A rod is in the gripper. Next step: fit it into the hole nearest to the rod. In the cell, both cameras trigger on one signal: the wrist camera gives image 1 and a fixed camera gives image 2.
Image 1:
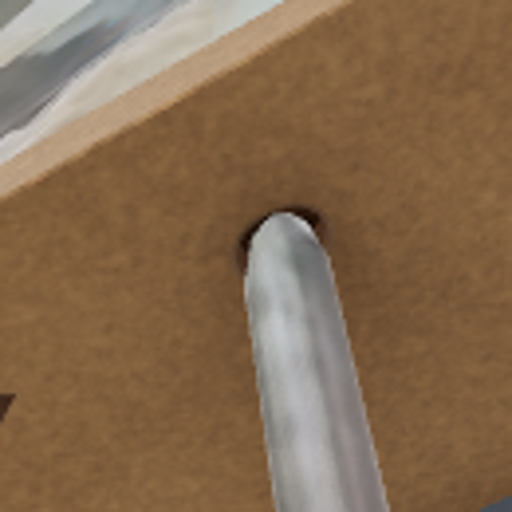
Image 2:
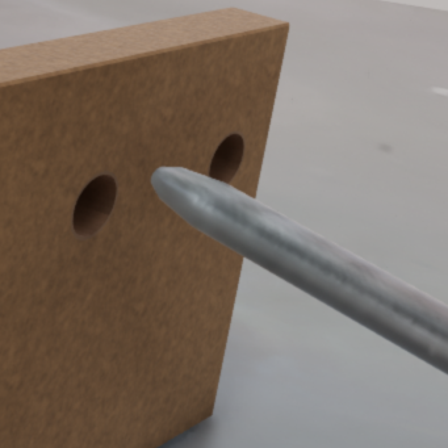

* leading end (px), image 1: (277, 225)
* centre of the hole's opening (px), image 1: (283, 248)
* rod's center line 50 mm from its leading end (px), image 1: (319, 436)
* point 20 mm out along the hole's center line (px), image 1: (295, 302)
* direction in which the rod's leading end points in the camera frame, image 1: [-0.19, -0.69, 0.69]
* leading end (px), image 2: (158, 175)
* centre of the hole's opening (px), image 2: (94, 205)
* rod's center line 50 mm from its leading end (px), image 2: (352, 284)
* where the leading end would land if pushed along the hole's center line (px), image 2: (109, 160)
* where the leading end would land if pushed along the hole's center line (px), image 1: (271, 195)
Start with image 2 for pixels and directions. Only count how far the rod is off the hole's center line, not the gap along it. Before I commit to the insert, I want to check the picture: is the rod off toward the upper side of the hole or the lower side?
It's off toward the upper side in the picture.
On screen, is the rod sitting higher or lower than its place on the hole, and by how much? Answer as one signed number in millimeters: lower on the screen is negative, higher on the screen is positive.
+10.4 mm
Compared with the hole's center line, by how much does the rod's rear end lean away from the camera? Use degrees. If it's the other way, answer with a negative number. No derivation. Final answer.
-1
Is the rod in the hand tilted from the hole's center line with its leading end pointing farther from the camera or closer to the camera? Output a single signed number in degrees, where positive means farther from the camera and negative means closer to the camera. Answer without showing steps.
+1
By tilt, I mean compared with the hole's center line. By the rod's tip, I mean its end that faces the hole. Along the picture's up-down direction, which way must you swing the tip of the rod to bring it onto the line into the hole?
Downward
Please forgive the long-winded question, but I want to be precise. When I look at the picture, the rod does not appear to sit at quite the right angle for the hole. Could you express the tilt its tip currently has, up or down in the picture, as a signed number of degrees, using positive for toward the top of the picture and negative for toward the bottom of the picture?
+10°
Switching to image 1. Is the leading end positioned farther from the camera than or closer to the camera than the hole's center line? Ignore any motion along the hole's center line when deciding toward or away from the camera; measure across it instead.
closer
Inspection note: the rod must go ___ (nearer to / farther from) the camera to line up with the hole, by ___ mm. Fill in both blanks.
Farther from, 10.4 mm
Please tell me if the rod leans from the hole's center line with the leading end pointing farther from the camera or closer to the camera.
closer
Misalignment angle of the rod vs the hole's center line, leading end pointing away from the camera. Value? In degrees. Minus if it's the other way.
-10
